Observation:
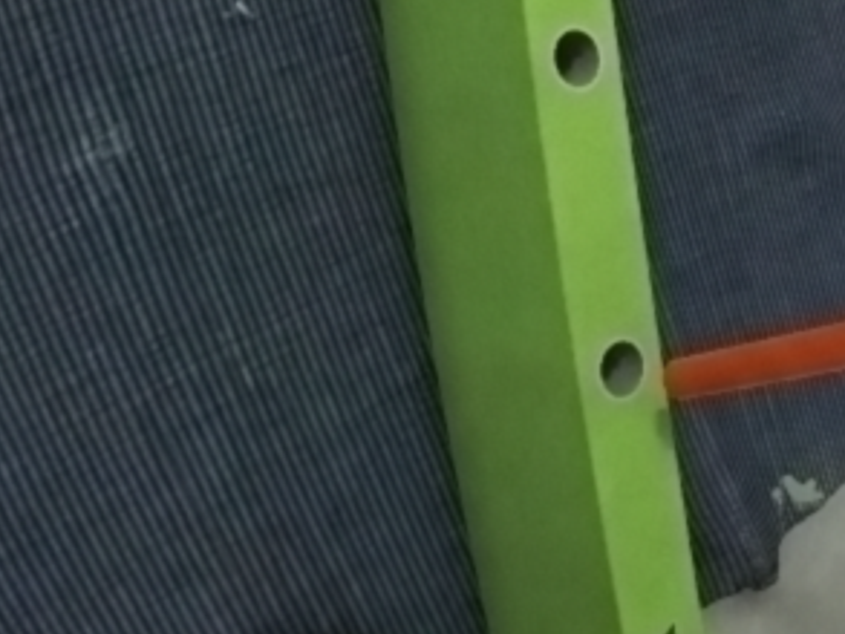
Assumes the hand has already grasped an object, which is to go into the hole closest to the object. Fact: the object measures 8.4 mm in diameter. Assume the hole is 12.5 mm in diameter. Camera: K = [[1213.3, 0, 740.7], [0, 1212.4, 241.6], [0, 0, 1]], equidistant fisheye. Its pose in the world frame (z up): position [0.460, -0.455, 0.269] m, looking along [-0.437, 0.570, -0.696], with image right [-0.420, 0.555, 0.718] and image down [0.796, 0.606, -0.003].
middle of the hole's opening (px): [622, 369]
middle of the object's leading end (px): [677, 379]
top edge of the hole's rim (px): [625, 341]
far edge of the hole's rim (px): [643, 371]
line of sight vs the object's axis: 41°
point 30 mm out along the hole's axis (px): [716, 379]
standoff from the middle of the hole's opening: 20 mm
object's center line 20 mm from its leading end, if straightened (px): [745, 387]
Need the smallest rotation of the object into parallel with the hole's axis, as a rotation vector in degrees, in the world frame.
[-9, 8, 0]
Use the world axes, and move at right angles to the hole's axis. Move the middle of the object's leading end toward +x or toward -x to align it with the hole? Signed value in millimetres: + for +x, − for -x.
-2
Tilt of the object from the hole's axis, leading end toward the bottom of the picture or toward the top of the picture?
down
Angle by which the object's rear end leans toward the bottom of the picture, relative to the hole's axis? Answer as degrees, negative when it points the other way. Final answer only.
-12
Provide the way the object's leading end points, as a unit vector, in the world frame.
[0.14, 0.15, -0.98]
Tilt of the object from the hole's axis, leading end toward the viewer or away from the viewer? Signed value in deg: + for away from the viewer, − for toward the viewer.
4
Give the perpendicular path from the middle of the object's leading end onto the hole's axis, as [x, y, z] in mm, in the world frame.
[-1.6, 1.0, 0.0]
